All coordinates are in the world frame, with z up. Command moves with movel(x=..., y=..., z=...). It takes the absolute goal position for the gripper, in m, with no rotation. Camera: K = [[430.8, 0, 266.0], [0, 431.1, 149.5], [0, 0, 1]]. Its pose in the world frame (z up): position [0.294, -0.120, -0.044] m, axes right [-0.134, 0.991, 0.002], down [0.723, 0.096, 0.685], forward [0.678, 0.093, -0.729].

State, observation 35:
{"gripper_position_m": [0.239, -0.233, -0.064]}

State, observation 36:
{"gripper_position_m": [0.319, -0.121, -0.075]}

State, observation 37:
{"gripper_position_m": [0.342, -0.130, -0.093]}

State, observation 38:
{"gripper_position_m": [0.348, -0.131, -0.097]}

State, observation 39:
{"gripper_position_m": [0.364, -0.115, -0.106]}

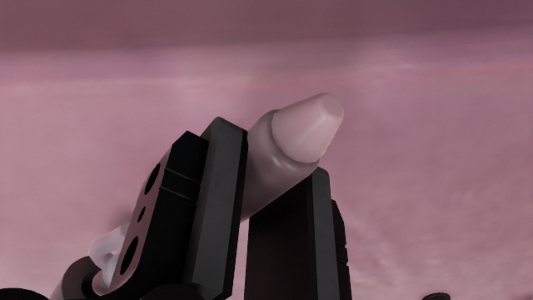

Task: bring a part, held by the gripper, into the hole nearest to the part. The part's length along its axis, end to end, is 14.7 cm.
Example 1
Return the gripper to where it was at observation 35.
movel(x=0.239, y=-0.233, z=-0.064)
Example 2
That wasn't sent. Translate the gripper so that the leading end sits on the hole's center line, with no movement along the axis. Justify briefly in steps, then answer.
Now at [0.364, -0.115, -0.106]
Move by [0.000, -0.001, 0.000]
x: 0.364 + 0.000 = 0.364
y: -0.115 - 0.001 = -0.116
z: -0.106 + 0.000 = -0.106
Answer: movel(x=0.364, y=-0.116, z=-0.106)
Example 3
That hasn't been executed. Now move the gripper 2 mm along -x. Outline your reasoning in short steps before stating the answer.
Now at [0.364, -0.115, -0.106]
Move by [-0.002, 0.000, 0.000]
x: 0.364 - 0.002 = 0.362
y: -0.115 + 0.000 = -0.115
z: -0.106 + 0.000 = -0.106
Answer: movel(x=0.362, y=-0.115, z=-0.106)
